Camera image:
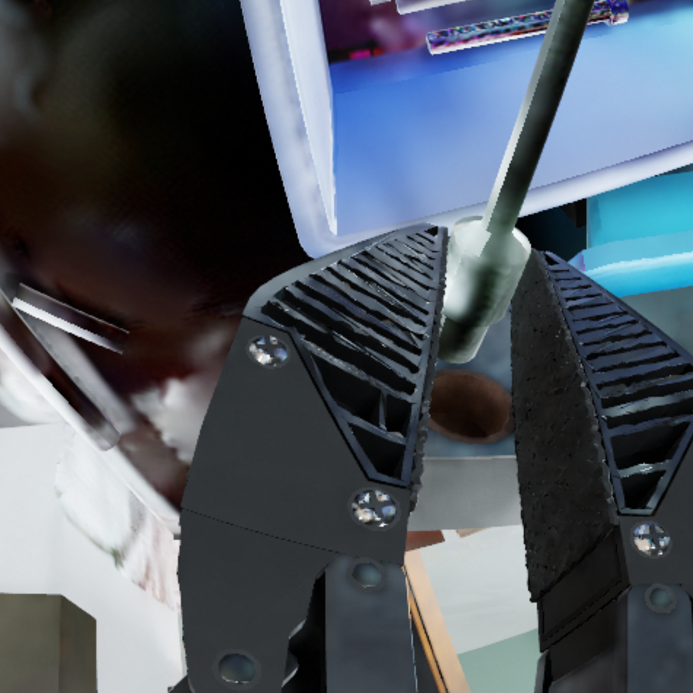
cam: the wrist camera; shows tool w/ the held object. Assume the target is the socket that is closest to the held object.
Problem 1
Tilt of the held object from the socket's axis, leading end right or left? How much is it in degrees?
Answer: left, 1 degree
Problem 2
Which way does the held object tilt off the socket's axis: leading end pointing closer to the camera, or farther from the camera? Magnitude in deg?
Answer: farther, 2 degrees
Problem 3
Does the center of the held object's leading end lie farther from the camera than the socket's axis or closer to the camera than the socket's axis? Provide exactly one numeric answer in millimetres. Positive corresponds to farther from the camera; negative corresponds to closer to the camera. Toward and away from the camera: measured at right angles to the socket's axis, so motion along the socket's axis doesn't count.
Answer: 7.9
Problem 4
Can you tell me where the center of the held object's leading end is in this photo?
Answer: (451, 345)
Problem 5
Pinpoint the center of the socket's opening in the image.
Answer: (466, 404)
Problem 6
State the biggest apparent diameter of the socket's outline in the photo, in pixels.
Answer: 90 px
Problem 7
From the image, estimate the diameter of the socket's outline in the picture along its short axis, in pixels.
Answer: 60 px
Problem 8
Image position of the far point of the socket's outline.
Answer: (476, 377)
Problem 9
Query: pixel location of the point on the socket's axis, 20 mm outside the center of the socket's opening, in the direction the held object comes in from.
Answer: (493, 339)
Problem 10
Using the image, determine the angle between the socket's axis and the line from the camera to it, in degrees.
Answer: 46 degrees
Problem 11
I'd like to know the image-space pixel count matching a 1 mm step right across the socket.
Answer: 4.7
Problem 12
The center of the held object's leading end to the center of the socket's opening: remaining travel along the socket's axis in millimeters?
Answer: 8.0 mm
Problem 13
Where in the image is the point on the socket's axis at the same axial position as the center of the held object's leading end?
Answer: (477, 379)
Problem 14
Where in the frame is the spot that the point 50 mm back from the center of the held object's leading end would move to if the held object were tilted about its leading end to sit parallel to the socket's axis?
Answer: (520, 147)
